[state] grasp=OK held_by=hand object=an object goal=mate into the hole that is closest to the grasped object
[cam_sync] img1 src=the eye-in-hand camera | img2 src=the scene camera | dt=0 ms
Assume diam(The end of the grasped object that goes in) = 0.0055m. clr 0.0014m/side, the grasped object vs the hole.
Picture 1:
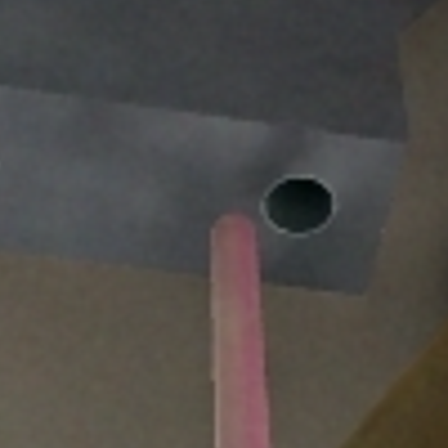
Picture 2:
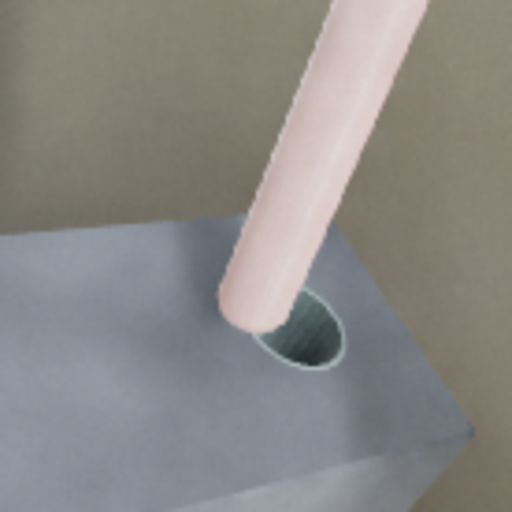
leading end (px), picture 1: (233, 227)
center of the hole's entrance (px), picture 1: (299, 205)
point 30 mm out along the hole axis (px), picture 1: (313, 378)
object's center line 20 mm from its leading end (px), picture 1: (237, 315)
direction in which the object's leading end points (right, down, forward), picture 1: [-0.07, -0.68, 0.73]
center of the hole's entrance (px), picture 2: (294, 323)
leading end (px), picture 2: (246, 318)
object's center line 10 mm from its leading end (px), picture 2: (293, 206)
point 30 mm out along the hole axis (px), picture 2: (505, 34)
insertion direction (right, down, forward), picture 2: [-0.53, 0.64, 0.56]
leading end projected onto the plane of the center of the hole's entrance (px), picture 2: (223, 351)
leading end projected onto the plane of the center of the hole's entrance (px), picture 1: (232, 206)

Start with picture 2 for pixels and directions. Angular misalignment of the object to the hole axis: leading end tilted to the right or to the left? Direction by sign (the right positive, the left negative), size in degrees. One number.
10

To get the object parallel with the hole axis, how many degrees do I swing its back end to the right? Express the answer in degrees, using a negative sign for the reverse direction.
10

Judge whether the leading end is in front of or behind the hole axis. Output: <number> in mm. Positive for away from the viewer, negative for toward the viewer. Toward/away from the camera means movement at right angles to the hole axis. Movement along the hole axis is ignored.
-7.5

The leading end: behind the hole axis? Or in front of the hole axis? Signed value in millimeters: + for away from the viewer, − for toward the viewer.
-7.5

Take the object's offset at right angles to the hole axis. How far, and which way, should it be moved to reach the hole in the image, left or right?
3.1 mm right

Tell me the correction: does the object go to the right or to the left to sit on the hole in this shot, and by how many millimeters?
To the right, 3.1 millimeters
